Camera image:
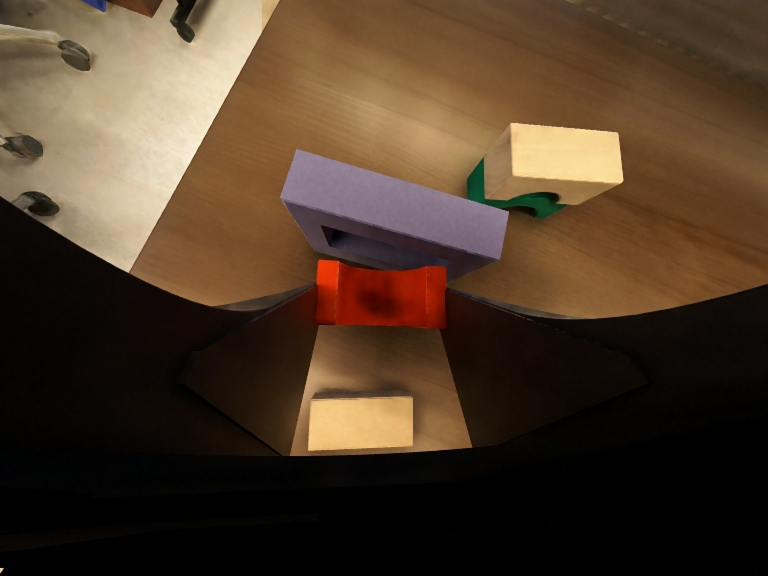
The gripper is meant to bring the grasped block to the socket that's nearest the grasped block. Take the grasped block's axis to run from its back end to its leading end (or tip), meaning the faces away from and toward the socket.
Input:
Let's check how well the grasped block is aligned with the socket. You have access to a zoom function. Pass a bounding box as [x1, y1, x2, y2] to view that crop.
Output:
[270, 120, 530, 380]
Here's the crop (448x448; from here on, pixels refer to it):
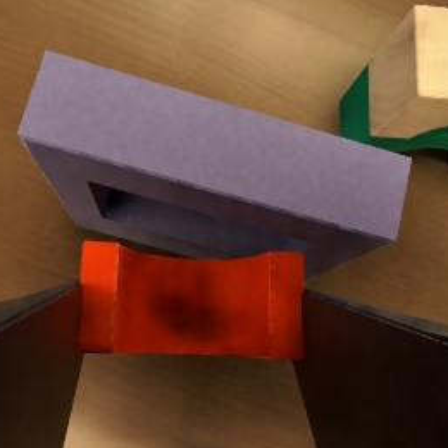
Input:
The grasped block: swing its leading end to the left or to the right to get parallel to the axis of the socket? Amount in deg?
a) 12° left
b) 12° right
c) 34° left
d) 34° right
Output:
b
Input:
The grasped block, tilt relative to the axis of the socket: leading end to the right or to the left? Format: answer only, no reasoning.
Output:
left
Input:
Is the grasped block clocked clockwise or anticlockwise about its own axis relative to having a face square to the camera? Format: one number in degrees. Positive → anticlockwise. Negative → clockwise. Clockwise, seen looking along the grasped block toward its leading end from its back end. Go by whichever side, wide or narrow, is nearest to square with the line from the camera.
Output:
-5
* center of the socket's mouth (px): [197, 229]
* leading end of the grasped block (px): [191, 255]
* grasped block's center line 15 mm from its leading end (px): [189, 305]
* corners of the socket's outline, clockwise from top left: [86, 180], [317, 244], [281, 266], [102, 217]
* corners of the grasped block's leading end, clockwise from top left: [82, 238], [304, 251], [275, 269], [96, 259]
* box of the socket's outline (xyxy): [86, 180, 317, 266]
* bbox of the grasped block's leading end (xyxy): [82, 238, 304, 269]
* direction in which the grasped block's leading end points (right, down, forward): [0.04, -0.99, 0.12]
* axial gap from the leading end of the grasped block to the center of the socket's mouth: 9 mm
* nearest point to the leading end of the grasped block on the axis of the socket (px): [190, 257]
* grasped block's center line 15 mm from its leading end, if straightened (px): [179, 303]
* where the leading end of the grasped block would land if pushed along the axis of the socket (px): [198, 227]
